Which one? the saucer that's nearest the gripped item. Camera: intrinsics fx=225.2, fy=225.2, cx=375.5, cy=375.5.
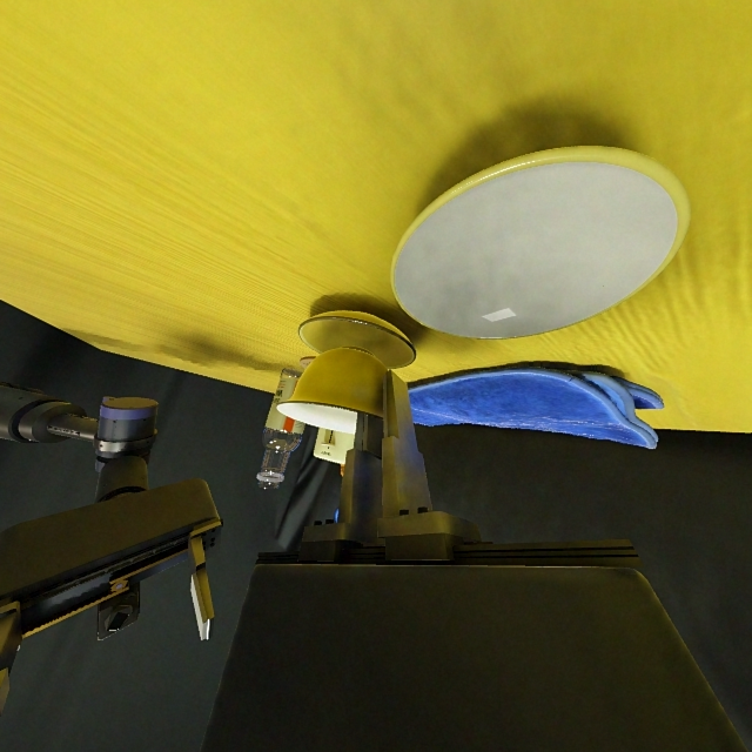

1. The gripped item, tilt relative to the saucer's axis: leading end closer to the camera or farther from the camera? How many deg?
Farther, 8°
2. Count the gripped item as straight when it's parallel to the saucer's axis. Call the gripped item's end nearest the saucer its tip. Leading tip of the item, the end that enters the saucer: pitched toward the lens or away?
Away
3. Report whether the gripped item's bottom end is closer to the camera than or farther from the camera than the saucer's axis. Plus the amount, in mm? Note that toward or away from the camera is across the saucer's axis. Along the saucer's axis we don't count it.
Unclear from this view: somewhere between 2.0 mm closer and 10.0 mm farther. A closer look or another angle would help.
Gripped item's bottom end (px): (356, 356)
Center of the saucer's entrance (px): (357, 349)
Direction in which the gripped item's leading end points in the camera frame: [0.17, -0.91, 0.39]
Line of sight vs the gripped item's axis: 63°
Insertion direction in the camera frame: [0.18, -0.95, 0.26]
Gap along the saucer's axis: 4.3 mm
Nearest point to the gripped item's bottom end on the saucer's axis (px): (356, 354)
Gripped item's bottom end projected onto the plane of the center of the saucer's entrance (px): (357, 351)
